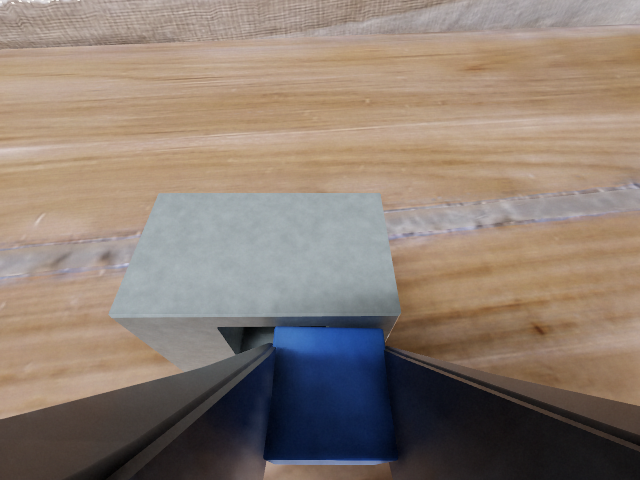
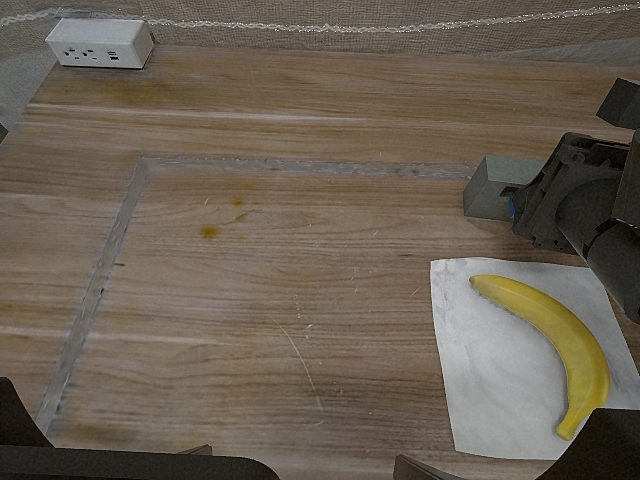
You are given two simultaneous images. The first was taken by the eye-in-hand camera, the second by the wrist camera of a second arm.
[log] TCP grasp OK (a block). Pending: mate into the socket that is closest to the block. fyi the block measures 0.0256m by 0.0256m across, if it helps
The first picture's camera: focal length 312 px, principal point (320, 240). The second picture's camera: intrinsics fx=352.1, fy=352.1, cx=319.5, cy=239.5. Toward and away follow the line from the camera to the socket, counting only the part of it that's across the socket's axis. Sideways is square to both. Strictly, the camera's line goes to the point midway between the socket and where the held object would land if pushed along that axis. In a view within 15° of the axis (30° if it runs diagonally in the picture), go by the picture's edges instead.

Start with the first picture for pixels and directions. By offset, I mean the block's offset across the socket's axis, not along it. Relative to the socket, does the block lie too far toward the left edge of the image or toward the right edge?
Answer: It lies too far toward the right edge.
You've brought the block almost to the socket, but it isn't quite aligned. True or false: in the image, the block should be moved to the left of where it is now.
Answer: True
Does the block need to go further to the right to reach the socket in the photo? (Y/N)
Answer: N
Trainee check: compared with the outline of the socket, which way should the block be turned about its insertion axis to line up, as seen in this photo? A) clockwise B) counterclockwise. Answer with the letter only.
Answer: B
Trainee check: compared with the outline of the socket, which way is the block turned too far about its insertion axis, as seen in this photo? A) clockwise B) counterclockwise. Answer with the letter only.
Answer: A
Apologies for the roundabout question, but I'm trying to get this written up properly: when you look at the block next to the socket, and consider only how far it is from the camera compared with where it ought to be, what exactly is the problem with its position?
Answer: It's too close to the camera
